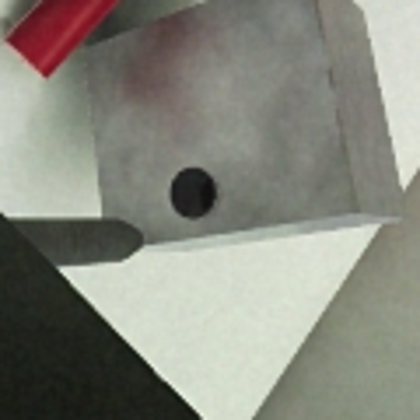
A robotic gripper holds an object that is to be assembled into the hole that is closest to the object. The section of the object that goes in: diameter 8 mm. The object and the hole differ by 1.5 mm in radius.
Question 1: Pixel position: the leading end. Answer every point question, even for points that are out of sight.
x=134, y=240
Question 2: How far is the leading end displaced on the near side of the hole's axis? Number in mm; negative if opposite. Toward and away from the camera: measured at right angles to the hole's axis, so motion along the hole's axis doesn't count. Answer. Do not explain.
-0.5
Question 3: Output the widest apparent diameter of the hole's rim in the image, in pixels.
52 px
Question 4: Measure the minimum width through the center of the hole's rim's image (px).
46 px
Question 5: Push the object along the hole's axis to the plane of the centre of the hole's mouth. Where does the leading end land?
x=187, y=240
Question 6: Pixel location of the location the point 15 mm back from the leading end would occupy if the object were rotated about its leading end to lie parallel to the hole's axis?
x=85, y=239
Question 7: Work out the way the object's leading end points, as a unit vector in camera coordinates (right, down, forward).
[0.64, 0.08, 0.77]
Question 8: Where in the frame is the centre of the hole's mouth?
x=192, y=192
